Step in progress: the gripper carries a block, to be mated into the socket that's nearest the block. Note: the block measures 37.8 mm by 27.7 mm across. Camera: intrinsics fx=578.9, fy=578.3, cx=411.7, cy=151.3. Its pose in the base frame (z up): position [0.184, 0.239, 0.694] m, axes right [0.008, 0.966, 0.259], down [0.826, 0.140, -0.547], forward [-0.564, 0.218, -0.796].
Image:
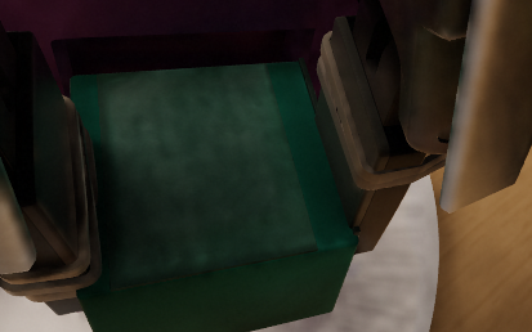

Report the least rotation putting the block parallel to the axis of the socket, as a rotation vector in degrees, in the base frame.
[-1, 4, 0]
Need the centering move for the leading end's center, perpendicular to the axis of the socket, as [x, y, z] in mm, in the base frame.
[0.0, 0.1, 2.3]
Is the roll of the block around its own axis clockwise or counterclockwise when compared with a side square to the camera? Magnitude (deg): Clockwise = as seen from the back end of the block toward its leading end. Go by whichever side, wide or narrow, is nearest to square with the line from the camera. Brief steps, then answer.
Across its leading end, its midline runs from (82,125) to (296,105)
Square to the camera, that would run from (84,130) to (296,100)
So it's rolled about 4° clockwise
Final answer: clockwise, 4°
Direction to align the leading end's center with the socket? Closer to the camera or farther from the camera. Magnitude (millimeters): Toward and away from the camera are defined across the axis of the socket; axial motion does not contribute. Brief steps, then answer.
Leading end at (196,114), socket at (193,91)
Gap along the axis ≈ 3.6 mm
Pushed straight in, it lands at (193,99)
Its miss has a component of 7.6 px farther from the camera
Scale that way ≈ 3.3 px/mm
Offset = 7.6 / 3.3 = 2.3 mm
Final answer: closer, 2.3 mm
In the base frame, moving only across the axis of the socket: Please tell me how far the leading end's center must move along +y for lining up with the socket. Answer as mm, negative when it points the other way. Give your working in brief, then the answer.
Move right ≈ 0.2 mm, along [-0.32, 0.95, 0.06]
Move farther from the camera ≈ -2.3 mm, along [-0.02, 0.06, -1.00]
y: 0.2 × 0.95 + -2.3 × 0.06 = 0.1 mm
Final answer: +0.1
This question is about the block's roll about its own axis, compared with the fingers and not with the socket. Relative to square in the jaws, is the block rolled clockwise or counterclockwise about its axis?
clockwise
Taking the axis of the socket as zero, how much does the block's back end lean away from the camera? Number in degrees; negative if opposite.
-4
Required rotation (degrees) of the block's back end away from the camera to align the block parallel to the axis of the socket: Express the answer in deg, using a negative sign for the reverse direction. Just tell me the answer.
+4
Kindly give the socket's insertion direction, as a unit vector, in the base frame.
[-0.95, -0.32, 0.00]
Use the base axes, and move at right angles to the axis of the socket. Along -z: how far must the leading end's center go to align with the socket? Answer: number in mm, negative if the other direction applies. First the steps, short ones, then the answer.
Move right ≈ 0.2 mm, along [-0.32, 0.95, 0.06]
Move farther from the camera ≈ -2.3 mm, along [-0.02, 0.06, -1.00]
z: 0.2 × 0.06 + -2.3 × -1.0 = 2.3 mm
Final answer: -2.3
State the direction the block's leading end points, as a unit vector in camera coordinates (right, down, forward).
[-0.33, -0.79, 0.52]
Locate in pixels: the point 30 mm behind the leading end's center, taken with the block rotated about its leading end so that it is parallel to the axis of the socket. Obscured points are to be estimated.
(222,260)
